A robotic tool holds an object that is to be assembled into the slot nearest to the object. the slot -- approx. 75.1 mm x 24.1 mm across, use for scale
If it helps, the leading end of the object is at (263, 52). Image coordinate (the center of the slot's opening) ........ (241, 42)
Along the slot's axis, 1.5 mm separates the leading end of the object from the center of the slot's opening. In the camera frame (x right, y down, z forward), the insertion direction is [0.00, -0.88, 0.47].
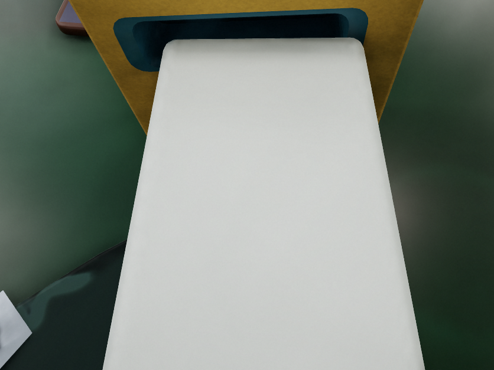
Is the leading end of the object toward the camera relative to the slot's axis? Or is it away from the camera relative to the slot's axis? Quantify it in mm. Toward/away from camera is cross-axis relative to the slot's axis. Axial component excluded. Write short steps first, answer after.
Leading end at (263, 52), slot at (241, 42)
Gap along the axis ≈ 1.5 mm
Pushed straight in, it lands at (263, 49)
Its miss has a component of 6.6 px away from the camera
Scale that way ≈ 1.93 px/mm
Offset = 6.6 / 1.93 = 3.4 mm
Answer: 3.4 mm away
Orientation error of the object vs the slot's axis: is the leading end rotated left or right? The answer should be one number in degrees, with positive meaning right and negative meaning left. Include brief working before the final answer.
Leading end at (263, 52)
50 mm back along its center line: (263, 170)
If it were straight, that would be at (264, 177)
The difference has a component of 1.5 px left
At about 3.3 px/mm, that's 1.5 / 3.3 = 0.5 mm
Its back end leans asin(0.5 / 50) = 1° that way, so its leading end points right
Answer: 1
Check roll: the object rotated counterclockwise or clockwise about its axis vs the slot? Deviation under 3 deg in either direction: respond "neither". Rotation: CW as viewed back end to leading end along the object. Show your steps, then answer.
Across its leading end, its midline runs from (171, 53) to (355, 51)
Matched to the slot, that would run from (172, 56) to (356, 49)
So it's rolled about 2° clockwise
Answer: neither
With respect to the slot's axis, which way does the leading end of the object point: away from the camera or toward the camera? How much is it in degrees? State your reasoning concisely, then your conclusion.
Leading end at (263, 52)
50 mm back along its center line: (263, 170)
If it were straight, that would be at (264, 177)
The difference has a component of 6.3 px toward the camera
At about 1.42 px/mm, that's 6.3 / 1.42 = 4.4 mm
Its back end leans asin(4.4 / 50) = 5° that way, so its leading end points away from the camera
Answer: 5 deg away
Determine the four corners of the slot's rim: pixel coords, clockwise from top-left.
(127, 22), (351, 12), (342, 61), (148, 68)
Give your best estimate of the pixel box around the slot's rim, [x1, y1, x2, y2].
[127, 12, 351, 68]
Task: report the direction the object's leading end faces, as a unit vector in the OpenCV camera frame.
[0.00, -0.83, 0.55]
